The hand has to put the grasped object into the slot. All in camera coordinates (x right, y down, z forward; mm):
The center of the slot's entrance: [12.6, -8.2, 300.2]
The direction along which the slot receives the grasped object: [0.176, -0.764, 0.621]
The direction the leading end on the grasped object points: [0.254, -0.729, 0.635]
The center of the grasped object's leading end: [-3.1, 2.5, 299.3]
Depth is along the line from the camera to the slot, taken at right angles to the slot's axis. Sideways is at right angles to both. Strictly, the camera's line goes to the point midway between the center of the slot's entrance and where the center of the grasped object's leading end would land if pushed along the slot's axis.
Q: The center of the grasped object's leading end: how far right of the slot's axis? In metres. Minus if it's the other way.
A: -0.0130
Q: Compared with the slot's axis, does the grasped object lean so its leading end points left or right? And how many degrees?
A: Right, 5°
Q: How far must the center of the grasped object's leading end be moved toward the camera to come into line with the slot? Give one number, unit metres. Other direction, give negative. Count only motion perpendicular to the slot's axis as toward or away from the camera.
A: 0.0077
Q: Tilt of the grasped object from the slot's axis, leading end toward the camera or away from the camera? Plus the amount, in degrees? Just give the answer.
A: Away, 1°
